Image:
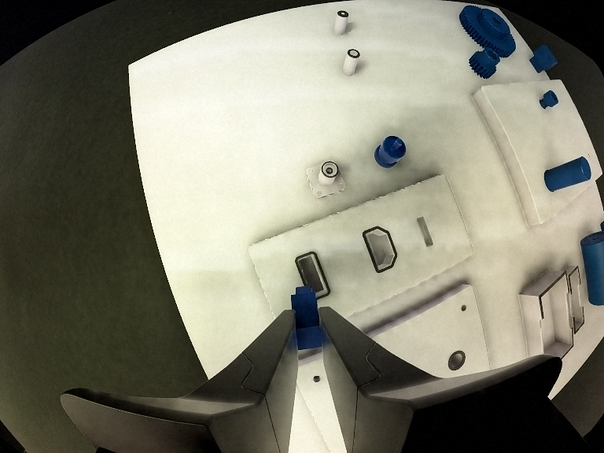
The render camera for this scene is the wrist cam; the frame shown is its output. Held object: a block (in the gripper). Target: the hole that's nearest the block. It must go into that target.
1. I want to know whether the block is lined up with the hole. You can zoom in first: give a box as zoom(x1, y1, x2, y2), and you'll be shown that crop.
zoom(230, 220, 360, 350)
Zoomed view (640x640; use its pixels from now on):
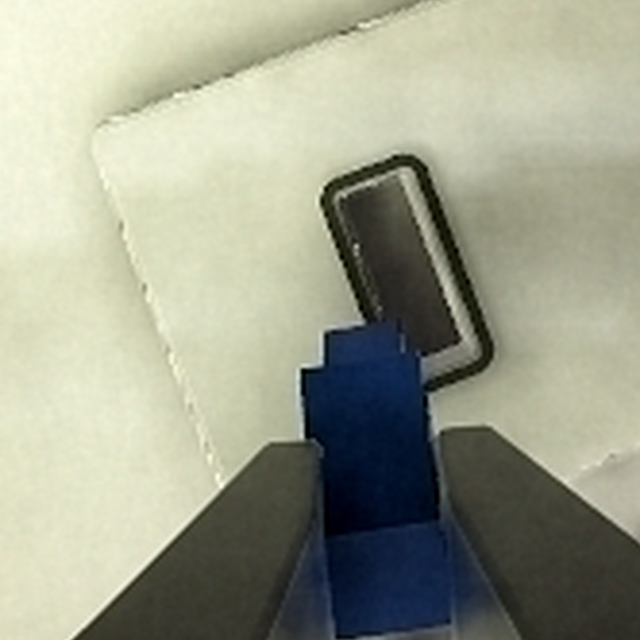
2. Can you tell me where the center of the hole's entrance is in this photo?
[407, 276]
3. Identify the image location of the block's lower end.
[378, 415]
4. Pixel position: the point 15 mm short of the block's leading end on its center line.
[383, 504]
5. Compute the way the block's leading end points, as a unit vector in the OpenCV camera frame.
[-0.01, -0.21, 0.98]
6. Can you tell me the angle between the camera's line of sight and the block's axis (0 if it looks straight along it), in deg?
28
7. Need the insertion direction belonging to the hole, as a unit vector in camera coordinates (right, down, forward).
[-0.05, 0.12, 0.99]
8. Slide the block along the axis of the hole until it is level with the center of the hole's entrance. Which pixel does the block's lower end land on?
[370, 393]
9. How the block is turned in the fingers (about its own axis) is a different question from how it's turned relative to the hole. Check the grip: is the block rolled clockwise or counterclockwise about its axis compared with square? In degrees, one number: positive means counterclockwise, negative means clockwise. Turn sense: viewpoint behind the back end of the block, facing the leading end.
6
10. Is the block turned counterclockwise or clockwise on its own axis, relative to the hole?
Clockwise
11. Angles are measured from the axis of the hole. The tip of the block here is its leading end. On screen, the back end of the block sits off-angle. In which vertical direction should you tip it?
Up
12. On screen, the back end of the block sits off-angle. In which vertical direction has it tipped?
Down
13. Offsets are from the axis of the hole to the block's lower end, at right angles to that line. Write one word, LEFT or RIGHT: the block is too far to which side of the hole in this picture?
LEFT
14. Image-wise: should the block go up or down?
Up
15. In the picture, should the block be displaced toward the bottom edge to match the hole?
No
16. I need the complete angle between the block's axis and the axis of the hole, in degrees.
19
